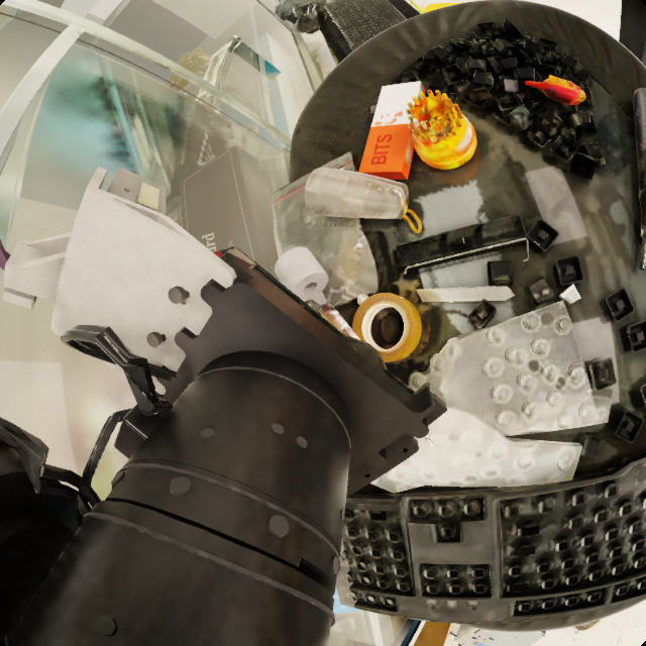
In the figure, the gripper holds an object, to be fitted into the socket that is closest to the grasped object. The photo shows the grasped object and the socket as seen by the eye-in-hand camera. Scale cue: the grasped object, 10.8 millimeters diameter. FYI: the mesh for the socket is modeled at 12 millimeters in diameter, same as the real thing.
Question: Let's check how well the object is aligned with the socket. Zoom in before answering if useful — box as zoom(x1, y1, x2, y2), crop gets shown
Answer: zoom(270, 250, 380, 360)
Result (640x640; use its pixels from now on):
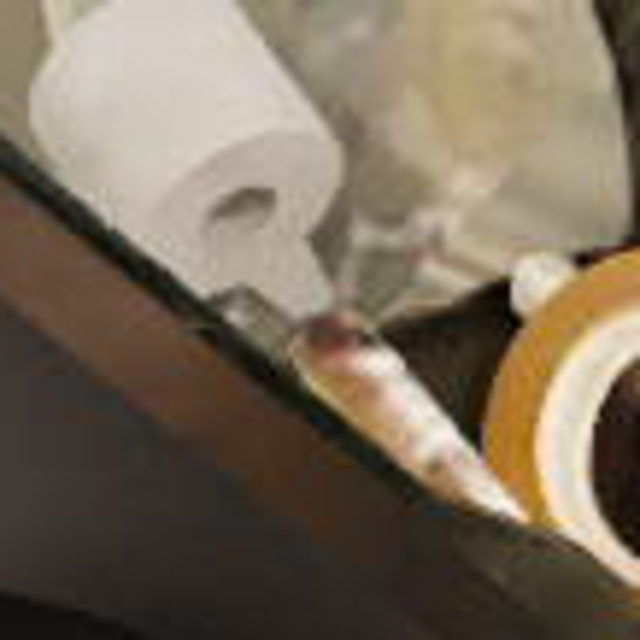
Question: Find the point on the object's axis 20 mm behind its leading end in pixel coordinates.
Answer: (416, 455)
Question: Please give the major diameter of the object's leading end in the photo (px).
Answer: 78 px
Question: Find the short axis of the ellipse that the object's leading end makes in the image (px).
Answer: 35 px
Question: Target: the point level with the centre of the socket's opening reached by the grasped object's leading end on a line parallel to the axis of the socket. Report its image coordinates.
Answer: (223, 190)
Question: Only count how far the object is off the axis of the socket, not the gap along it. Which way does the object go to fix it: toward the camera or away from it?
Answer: Away from the camera, 7.4 mm.
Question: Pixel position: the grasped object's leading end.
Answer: (320, 333)
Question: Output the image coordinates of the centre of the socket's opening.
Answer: (236, 217)
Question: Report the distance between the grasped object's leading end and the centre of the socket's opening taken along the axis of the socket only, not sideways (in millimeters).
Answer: 24.2 mm
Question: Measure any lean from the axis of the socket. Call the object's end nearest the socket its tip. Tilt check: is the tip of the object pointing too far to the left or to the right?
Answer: left
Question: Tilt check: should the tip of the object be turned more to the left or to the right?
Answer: right
